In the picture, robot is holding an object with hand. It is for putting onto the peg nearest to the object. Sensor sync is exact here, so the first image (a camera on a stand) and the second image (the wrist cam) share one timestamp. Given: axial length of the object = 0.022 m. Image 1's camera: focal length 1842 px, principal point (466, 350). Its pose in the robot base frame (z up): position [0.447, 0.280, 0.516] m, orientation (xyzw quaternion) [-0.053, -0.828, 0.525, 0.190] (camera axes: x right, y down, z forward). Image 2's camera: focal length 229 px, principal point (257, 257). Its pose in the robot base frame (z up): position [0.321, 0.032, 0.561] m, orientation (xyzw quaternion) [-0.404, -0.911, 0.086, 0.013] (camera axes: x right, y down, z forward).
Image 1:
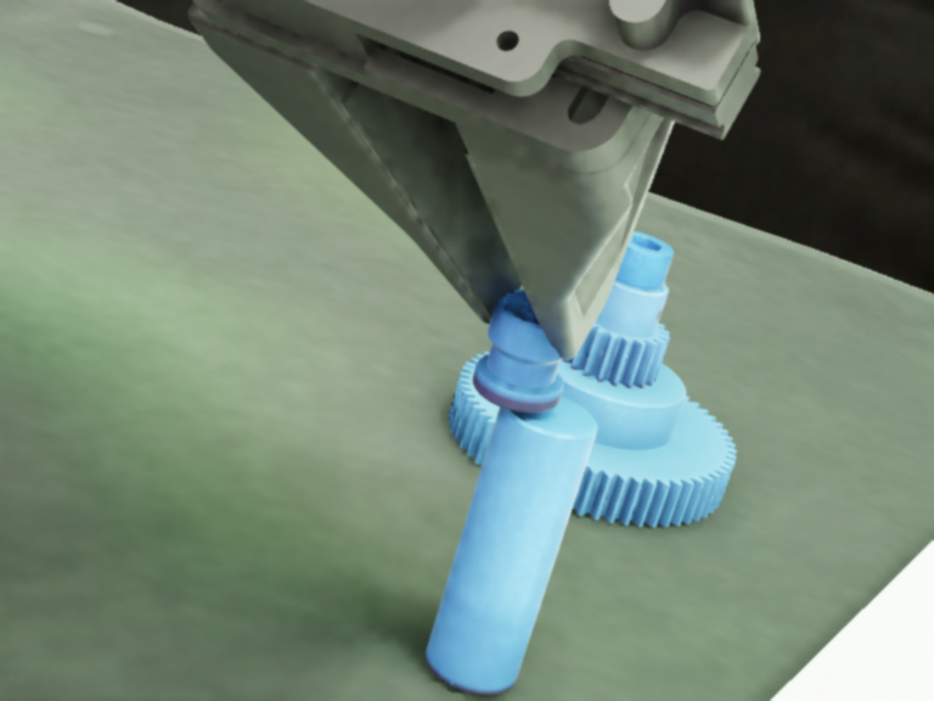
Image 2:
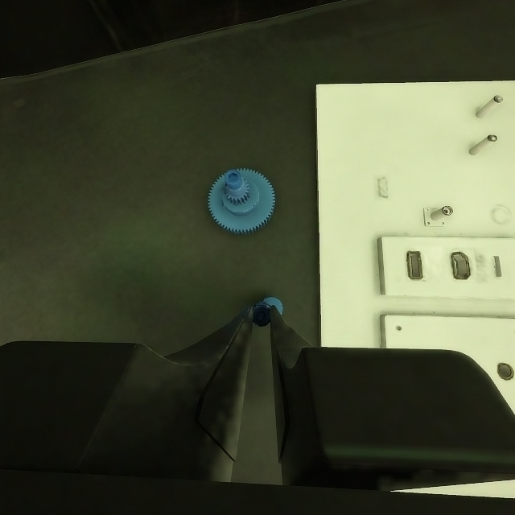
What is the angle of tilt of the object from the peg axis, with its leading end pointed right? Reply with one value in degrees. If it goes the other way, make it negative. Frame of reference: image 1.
+2

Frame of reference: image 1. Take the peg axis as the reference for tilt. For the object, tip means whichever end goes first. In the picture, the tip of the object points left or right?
right

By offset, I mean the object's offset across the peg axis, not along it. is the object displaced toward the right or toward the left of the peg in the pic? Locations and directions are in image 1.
toward the left

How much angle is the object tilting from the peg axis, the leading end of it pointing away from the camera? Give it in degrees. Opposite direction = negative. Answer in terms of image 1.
+4
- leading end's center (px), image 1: (515, 391)
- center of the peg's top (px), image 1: (550, 412)
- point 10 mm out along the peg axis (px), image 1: (568, 356)
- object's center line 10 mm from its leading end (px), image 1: (529, 336)
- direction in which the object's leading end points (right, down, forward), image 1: [-0.21, 0.88, 0.43]
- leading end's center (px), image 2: (262, 312)
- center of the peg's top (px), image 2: (271, 308)
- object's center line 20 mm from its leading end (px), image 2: (261, 317)
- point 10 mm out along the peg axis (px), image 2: (271, 309)
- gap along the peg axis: 1.5 mm
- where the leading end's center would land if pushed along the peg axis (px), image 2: (262, 311)
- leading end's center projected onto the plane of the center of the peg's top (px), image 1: (513, 400)

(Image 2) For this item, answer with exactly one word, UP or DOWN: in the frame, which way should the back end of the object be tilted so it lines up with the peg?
UP

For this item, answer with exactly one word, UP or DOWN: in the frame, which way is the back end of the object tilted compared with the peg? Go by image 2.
DOWN

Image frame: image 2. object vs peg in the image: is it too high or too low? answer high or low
low

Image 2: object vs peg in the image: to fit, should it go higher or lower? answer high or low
high
